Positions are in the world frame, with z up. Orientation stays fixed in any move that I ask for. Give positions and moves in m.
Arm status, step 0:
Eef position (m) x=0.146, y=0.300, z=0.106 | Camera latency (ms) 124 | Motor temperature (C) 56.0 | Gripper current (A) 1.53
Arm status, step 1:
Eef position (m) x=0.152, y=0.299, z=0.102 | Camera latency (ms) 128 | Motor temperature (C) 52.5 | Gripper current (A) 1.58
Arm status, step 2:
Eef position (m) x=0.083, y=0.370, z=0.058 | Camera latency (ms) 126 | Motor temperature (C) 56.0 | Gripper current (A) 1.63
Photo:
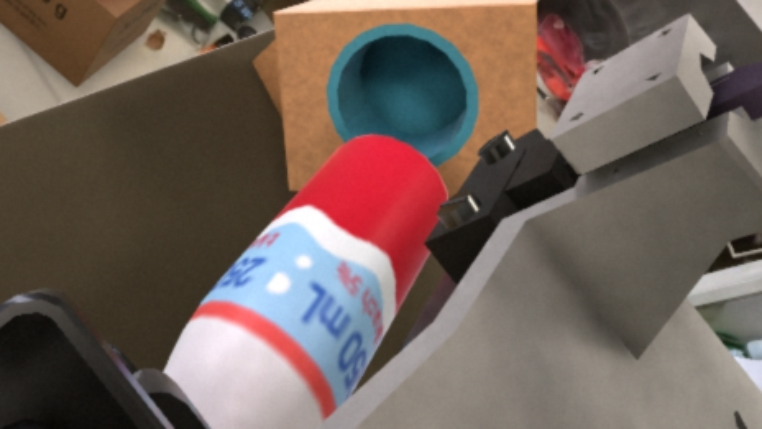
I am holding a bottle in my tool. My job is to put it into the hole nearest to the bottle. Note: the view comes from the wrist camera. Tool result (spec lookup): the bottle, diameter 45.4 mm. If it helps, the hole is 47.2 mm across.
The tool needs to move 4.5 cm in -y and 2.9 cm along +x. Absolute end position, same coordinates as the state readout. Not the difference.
x=0.112, y=0.325, z=0.058
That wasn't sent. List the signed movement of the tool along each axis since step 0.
x=-0.063, y=0.070, z=-0.048
